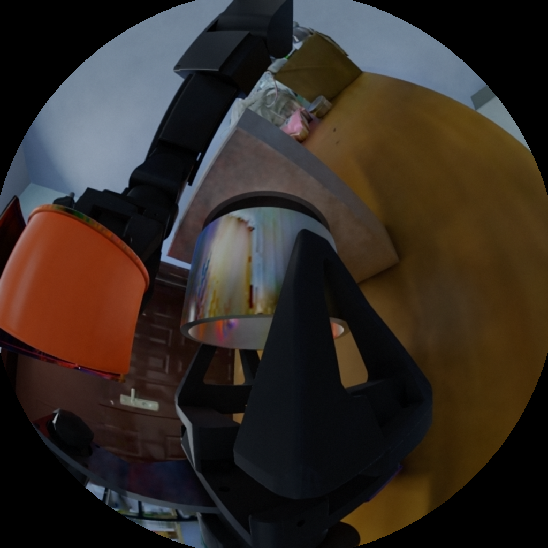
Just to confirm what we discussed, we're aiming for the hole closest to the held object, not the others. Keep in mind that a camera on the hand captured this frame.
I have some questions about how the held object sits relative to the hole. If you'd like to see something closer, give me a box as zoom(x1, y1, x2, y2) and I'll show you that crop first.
zoom(80, 70, 380, 370)
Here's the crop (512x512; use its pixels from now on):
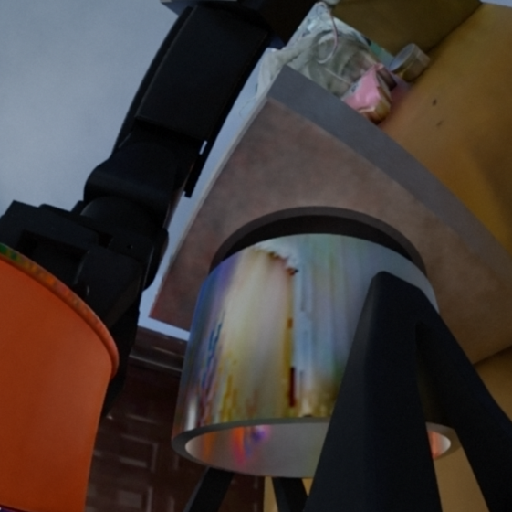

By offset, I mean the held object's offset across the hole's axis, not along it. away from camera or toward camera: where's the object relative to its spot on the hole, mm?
toward camera, 11.1 mm

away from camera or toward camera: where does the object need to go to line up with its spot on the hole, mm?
away from camera, 11.1 mm

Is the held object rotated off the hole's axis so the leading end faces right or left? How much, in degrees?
left, 1°

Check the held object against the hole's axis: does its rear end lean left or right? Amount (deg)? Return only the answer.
right, 1°

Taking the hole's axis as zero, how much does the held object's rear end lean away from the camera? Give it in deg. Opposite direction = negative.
+1

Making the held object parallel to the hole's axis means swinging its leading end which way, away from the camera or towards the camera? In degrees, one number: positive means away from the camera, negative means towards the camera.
+1

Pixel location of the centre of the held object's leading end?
(316, 325)

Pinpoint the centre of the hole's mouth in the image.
(317, 297)

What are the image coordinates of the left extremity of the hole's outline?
(218, 297)

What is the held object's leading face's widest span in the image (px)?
239 px

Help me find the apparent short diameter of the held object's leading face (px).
141 px

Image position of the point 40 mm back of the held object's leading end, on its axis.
(317, 437)

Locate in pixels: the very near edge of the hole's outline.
(319, 214)

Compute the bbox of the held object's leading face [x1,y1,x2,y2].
[196, 234, 435, 376]

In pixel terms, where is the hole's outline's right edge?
(415, 299)

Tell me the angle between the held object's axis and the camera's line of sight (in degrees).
56°

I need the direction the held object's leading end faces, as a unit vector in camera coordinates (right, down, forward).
[-0.03, -0.87, 0.50]

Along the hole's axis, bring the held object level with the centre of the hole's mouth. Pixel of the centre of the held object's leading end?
(317, 279)
